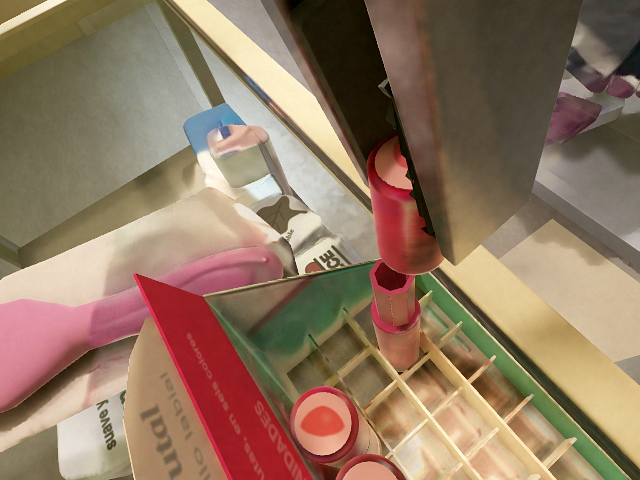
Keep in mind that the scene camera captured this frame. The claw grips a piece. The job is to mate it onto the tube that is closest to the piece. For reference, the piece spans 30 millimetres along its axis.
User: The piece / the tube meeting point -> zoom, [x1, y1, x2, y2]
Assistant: [310, 170, 470, 330]
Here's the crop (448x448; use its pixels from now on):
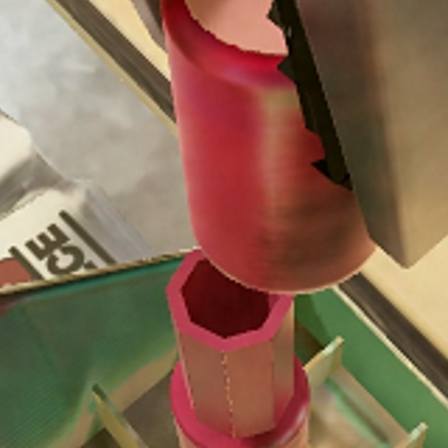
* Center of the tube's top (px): (228, 293)
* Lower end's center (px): (287, 209)
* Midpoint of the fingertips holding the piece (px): (362, 54)
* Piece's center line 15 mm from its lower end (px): (287, 108)
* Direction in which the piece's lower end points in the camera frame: [0.19, 0.53, 0.83]
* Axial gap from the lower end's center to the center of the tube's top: 18.3 mm
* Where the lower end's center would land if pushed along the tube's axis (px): (287, 300)
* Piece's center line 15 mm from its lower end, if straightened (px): (286, 111)
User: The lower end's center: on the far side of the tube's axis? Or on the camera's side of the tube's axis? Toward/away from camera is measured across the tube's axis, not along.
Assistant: Camera's side
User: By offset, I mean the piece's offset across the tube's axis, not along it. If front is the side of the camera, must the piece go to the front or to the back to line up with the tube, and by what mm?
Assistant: To the back, 1.0 mm.
